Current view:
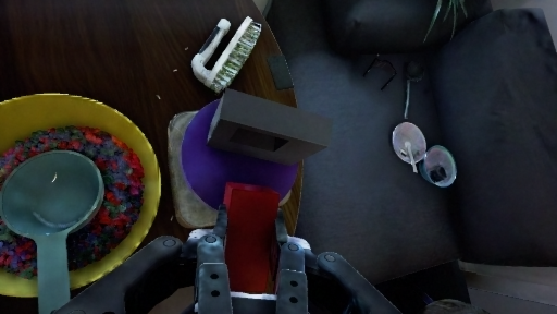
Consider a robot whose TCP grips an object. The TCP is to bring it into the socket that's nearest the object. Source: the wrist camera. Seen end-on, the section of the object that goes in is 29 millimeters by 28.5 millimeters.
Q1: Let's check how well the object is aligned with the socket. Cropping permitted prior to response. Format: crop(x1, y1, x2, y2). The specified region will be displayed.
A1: crop(150, 54, 410, 314)
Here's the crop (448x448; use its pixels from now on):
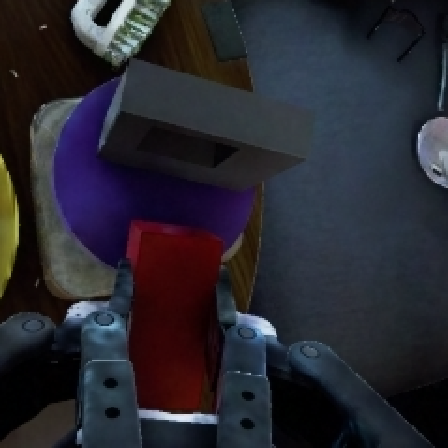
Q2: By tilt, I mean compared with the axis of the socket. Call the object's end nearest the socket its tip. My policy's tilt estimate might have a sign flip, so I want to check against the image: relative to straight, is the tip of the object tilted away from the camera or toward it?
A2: The tip is tilted toward the camera.
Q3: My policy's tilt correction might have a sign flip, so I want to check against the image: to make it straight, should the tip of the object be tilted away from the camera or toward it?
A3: The tip should be tilted away from the camera.
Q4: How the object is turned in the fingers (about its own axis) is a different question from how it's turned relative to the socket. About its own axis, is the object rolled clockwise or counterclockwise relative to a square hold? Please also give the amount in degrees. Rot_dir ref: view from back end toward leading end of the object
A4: clockwise, 9°
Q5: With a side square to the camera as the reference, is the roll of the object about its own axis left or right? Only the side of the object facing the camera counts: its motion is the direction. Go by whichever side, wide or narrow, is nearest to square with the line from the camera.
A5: right
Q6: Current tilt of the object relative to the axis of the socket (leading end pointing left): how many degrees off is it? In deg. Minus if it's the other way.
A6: 1
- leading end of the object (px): (175, 229)
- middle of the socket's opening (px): (185, 149)
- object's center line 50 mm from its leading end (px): (154, 366)
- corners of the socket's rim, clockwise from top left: (152, 125), (240, 148), (213, 168), (135, 149)
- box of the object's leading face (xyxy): [131, 219, 225, 240]
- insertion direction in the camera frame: [0.15, -0.95, 0.26]
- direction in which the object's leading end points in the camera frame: [0.15, -0.99, -0.02]
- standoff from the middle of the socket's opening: 30 mm
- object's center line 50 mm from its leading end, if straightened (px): (150, 375)
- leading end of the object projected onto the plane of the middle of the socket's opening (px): (190, 149)
